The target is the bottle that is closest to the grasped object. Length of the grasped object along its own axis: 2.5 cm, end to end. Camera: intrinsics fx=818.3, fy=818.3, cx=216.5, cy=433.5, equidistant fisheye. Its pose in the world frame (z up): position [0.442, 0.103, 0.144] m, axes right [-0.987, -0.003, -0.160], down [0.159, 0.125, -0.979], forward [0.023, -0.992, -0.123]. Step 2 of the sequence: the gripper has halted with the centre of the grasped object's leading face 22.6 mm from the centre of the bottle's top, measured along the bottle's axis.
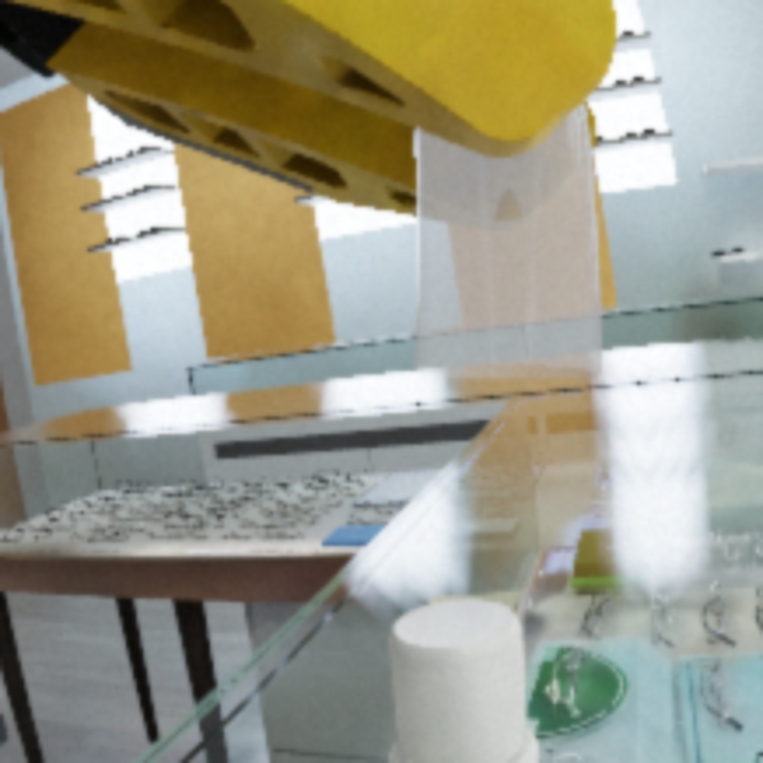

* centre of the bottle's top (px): x=454, y=622
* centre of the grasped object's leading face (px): x=508, y=372
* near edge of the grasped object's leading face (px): x=515, y=364
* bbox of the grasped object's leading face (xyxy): [415, 364, 602, 379]
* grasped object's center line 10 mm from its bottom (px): x=507, y=258
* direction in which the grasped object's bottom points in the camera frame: [-0.03, 1.00, 0.01]
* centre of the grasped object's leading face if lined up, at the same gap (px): x=428, y=381
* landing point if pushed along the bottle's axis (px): x=530, y=618
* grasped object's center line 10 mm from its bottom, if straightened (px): x=492, y=257
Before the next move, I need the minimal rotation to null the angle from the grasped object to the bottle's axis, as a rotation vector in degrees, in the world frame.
[-7, 11, 0]
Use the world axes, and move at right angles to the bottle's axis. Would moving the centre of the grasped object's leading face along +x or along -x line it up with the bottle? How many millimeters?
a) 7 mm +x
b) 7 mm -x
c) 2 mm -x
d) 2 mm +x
a
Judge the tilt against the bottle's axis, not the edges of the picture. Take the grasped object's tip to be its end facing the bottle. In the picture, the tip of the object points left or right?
left
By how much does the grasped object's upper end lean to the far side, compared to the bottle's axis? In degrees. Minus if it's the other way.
9.8
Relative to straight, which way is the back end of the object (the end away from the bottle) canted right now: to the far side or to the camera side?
Far side
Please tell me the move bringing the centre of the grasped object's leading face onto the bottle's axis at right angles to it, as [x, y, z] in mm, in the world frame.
[6.6, -2.9, 0.0]
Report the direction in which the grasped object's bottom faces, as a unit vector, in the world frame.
[0.18, 0.12, -0.98]
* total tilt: 12.7°
